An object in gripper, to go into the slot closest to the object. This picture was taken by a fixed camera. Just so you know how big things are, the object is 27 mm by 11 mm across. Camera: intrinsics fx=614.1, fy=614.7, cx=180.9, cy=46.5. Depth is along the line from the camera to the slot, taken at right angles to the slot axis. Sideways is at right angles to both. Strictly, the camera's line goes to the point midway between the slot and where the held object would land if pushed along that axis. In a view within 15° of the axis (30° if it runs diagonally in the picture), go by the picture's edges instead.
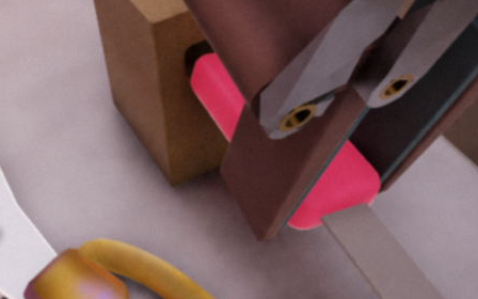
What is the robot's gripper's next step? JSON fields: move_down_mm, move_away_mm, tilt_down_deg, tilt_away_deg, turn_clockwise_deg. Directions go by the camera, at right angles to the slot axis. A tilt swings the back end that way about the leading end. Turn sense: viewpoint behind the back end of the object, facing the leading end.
{"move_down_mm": -3.0, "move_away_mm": -2.3, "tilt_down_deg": -5, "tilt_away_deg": -4, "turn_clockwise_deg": -15}
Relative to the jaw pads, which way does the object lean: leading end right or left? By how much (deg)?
right, 1°
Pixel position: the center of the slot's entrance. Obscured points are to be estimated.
(226,48)
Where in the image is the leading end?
(225,61)
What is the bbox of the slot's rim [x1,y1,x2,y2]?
[183, 16, 265, 81]
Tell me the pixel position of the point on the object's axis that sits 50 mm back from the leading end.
(323,185)
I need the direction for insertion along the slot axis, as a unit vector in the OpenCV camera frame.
[-0.47, -0.50, 0.72]
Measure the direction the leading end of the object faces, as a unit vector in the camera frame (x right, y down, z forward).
[-0.44, -0.60, 0.67]
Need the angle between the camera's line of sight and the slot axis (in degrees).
47°
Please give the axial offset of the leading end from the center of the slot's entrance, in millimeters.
1.4 mm
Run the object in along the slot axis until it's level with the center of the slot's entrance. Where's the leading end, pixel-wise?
(222,59)
